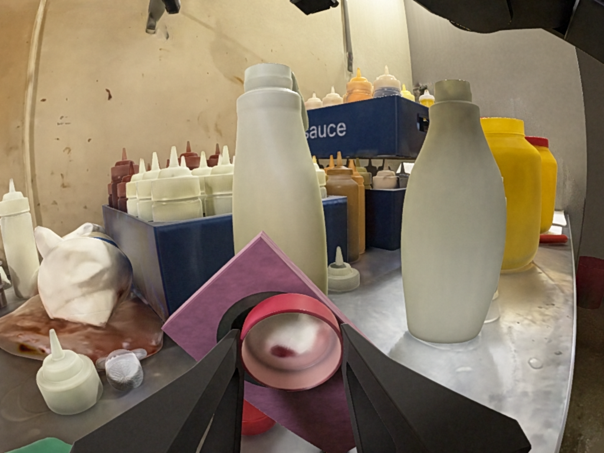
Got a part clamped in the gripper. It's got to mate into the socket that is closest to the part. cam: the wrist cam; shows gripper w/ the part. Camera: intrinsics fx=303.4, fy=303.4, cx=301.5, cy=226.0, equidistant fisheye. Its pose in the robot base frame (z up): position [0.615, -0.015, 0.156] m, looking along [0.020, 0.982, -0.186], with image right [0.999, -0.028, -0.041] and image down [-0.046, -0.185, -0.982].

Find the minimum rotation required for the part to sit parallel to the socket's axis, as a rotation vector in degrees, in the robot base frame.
[-3, 0, 0]

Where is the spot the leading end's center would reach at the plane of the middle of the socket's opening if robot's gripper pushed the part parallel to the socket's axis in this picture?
(290, 328)

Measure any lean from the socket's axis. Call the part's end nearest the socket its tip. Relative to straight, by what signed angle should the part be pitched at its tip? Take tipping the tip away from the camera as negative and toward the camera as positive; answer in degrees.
-3°

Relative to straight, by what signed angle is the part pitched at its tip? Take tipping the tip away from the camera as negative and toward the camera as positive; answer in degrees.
+3°

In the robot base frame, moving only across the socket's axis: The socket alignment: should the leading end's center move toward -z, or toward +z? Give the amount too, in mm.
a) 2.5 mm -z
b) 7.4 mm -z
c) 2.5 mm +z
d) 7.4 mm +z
b

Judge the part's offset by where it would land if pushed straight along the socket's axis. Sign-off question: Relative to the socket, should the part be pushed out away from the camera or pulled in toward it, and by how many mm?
Out away from the camera, 8.0 mm

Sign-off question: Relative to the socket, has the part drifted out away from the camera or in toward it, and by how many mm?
In toward the camera, 8.0 mm

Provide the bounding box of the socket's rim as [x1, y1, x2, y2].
[227, 302, 322, 380]

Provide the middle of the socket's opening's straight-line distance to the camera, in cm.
13.0 cm

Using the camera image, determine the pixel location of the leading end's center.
(290, 333)

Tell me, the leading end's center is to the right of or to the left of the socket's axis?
right

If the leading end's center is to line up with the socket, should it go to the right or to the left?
left

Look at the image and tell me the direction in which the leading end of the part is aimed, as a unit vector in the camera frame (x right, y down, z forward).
[-0.05, -0.24, 0.97]

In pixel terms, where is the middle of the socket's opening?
(274, 344)

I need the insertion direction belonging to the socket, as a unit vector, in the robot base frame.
[-0.02, 1.00, 0.00]

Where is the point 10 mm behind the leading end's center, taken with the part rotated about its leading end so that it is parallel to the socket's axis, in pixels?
(290, 346)

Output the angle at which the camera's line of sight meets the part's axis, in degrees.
34

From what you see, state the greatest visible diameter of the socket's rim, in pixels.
95

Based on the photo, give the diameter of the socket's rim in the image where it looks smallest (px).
77
